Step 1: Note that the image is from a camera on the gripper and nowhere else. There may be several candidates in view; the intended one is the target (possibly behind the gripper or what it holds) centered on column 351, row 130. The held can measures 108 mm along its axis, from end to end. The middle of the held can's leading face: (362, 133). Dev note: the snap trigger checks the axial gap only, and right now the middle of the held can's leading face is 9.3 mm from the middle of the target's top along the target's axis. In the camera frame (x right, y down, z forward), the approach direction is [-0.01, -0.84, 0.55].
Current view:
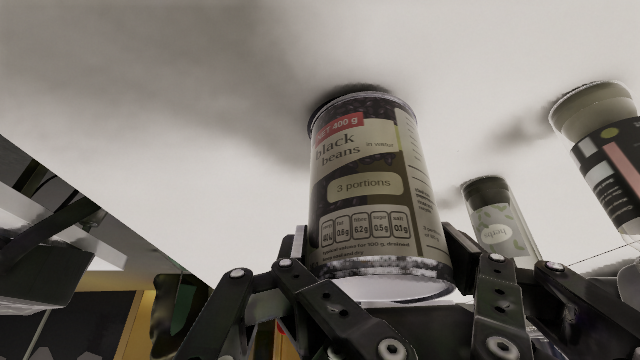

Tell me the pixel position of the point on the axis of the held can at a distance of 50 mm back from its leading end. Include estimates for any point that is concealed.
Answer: (368, 193)
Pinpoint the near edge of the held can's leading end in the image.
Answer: (358, 91)
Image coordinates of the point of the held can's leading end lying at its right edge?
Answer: (416, 127)
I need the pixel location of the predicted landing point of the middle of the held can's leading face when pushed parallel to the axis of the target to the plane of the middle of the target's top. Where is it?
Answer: (361, 124)
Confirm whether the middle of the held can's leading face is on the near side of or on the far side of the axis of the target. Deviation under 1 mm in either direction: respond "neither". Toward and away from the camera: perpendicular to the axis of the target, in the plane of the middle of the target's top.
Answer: near side
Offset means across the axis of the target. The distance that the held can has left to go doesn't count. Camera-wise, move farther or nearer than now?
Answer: Farther
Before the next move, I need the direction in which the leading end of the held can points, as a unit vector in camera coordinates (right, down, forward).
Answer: [0.01, -0.83, 0.55]
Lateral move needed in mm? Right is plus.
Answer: -7.5 mm
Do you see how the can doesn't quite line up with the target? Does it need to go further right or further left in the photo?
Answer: It needs to go further left.
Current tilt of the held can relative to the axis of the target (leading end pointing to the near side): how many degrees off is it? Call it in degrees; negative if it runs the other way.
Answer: -1
